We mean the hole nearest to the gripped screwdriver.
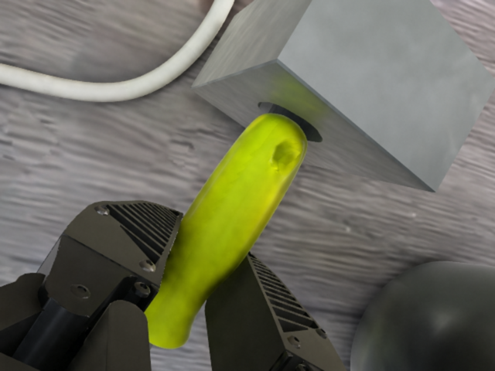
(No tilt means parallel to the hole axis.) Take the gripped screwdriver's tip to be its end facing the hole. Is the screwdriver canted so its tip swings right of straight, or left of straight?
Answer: Right
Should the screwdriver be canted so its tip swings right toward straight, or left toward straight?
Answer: Left
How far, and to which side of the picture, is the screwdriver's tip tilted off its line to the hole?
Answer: 3° to the right
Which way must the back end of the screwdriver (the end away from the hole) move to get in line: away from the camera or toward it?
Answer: Toward it
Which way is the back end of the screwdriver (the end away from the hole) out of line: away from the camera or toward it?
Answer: Away from the camera
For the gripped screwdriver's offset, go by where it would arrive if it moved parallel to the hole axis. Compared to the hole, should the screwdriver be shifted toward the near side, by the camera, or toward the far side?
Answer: Toward the far side, 4.4 mm.
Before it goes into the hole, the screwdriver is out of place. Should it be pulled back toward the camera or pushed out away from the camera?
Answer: Pushed out
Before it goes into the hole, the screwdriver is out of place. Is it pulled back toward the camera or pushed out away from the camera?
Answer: Pulled back
